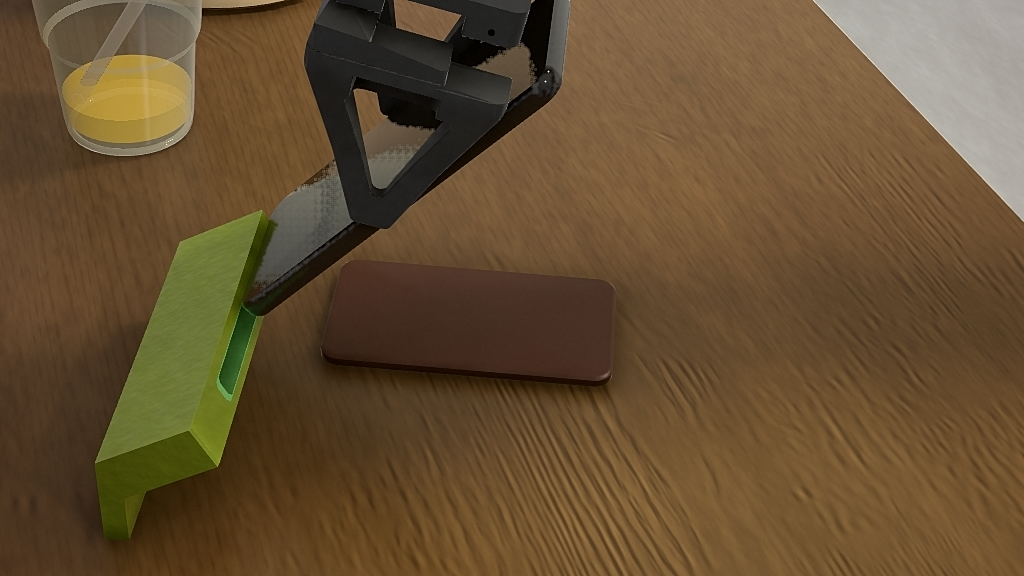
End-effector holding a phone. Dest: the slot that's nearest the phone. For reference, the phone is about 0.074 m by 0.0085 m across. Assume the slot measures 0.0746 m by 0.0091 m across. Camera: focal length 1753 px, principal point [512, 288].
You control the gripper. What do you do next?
Tilt the phone's tail end 14° toward the bottom of the picture and 7° further from the camera, pivoting on its leading end. Move the phone 19 mm toward the bottom of the picture and 29 mm nearer to the camera. Then slide it straight in.

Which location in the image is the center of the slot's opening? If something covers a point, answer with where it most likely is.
[244, 324]

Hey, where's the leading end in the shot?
[262, 264]

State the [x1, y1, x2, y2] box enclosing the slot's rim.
[219, 260, 267, 393]

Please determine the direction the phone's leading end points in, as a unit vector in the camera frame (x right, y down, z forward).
[-0.74, 0.52, 0.44]

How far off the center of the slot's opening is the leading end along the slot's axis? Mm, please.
2 mm

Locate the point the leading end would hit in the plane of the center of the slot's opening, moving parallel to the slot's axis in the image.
[258, 265]
